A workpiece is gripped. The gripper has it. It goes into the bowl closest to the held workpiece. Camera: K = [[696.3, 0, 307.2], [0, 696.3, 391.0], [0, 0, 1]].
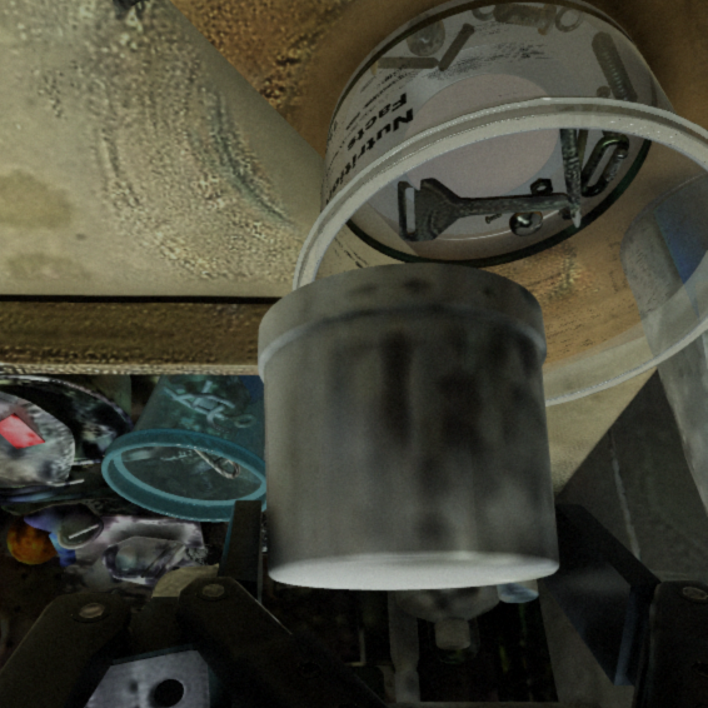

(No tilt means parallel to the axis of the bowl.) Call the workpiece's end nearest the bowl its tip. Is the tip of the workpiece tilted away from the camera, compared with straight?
No
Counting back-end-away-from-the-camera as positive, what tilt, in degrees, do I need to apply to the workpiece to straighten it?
-10.7 degrees
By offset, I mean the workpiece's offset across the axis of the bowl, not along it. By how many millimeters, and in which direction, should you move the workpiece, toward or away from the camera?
8 mm away from the camera
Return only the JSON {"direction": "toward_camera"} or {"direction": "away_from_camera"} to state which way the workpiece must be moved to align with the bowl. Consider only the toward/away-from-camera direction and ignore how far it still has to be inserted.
{"direction": "away_from_camera"}
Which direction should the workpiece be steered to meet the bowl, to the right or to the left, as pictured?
It should be steered to the right.
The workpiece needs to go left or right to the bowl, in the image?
Right
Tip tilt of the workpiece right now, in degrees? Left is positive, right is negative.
-2.2°
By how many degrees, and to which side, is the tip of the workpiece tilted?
2.2° to the right
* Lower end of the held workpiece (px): [397, 336]
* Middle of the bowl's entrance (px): [509, 303]
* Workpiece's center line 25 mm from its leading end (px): [403, 430]
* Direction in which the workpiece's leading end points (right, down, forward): [-0.01, -0.93, 0.36]
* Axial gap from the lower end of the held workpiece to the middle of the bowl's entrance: 11 mm
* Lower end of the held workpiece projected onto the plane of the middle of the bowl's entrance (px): [394, 303]
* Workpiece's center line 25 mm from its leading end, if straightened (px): [404, 422]
